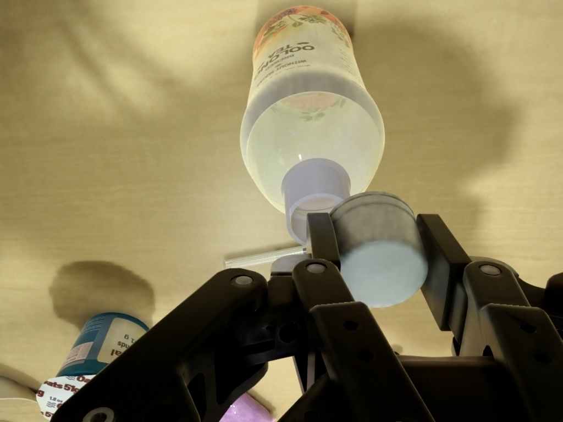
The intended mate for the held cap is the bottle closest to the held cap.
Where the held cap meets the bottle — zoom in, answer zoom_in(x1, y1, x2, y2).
zoom_in(210, 110, 490, 390)
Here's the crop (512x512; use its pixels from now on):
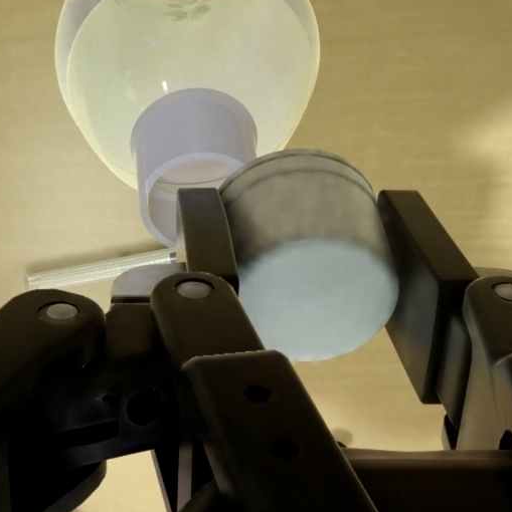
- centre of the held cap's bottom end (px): (290, 215)
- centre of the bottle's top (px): (202, 205)
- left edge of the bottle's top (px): (139, 215)
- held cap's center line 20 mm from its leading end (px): (306, 286)
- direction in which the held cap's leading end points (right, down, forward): [0.01, -0.58, 0.82]
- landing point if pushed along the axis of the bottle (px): (285, 195)
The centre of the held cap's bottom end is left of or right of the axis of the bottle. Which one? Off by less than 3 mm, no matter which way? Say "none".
right
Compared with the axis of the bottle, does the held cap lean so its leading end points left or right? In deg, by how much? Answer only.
0°
